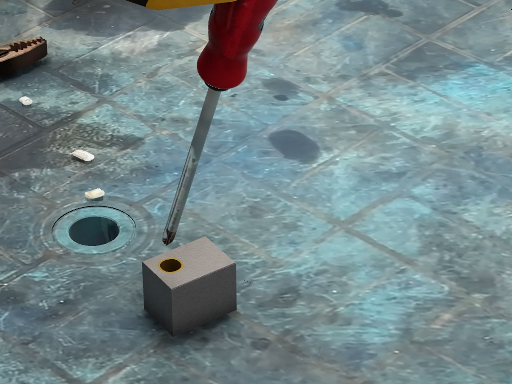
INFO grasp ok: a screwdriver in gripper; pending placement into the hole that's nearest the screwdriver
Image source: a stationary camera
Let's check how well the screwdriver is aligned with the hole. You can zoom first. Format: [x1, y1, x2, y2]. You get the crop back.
[120, 170, 230, 280]
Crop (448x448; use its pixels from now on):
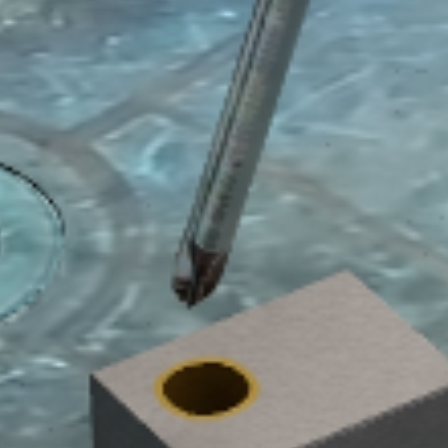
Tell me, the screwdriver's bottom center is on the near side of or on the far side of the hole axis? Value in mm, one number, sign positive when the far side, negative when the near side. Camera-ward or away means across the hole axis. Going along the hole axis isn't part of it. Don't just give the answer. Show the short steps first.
Bottom at (188, 302), hole at (206, 388)
Gap along the axis ≈ 14.9 mm
Pushed straight in, it lands at (192, 402)
Its miss has a component of 12.8 px to the near side
Scale that way ≈ 5.05 px/mm
Offset = 12.8 / 5.05 = 2.5 mm
Answer: -2.5
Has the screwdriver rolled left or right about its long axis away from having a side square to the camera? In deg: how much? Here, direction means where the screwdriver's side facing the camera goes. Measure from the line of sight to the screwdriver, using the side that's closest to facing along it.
Hard to tell from this view: probably between 52 degrees left and 19 degrees left. A closer look or another angle would help.
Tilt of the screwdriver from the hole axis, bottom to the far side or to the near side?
far side
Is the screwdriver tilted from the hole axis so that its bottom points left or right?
left
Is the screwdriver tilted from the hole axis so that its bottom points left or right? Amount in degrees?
left, 12 degrees
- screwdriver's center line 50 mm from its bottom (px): (270, 39)
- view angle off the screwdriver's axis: 39 degrees
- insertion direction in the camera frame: [0.00, 0.82, 0.58]
